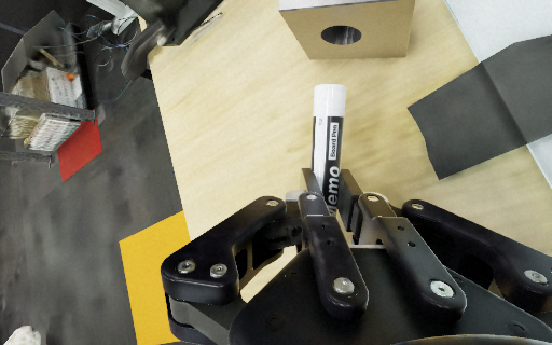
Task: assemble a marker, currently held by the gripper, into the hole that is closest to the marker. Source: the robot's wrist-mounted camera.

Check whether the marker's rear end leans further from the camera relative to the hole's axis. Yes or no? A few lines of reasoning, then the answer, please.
If it were straight, the marker would be seen about 73° from end-on
It's seen about 80° from end-on
Its rear end leans 80 - 73 = 7° further from the camera, so its leading end points nearer to the camera
So: yes

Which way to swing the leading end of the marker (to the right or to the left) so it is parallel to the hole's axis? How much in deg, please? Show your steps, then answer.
Leading end at (330, 86)
50 mm back along its center line: (325, 173)
If it were straight, that would be at (318, 173)
The difference has a component of 6.2 px to the right
At about 1.72 px/mm, that's 6.2 / 1.72 = 3.6 mm
Its rear end leans asin(3.6 / 50) = 4° that way, so its leading end points to the left
So: right, 4 degrees

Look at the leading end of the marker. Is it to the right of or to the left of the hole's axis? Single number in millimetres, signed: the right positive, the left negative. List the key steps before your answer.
Leading end at (330, 86), hole at (341, 35)
Gap along the axis ≈ 28.1 mm
Pushed straight in, it lands at (336, 37)
Its miss has a component of 4.1 px to the left
Scale that way ≈ 1.79 px/mm
Offset = 4.1 / 1.79 = 2.3 mm
So: -2.3

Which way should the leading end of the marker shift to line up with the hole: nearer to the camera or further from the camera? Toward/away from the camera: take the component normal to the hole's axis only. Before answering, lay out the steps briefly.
Leading end at (330, 86), hole at (341, 35)
Gap along the axis ≈ 28.1 mm
Pushed straight in, it lands at (336, 37)
Its miss has a component of 1.9 px further from the camera
Scale that way ≈ 0.85 px/mm
Offset = 1.9 / 0.85 = 2.2 mm
So: nearer

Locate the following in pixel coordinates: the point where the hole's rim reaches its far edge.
(339, 44)

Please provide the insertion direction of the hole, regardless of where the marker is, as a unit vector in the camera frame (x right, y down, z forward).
[0.13, -0.99, -0.03]

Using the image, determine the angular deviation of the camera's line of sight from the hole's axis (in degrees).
64 degrees

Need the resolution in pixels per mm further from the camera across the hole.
0.9

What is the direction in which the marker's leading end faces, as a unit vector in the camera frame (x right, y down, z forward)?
[0.04, -0.99, -0.13]

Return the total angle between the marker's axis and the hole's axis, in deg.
8 degrees
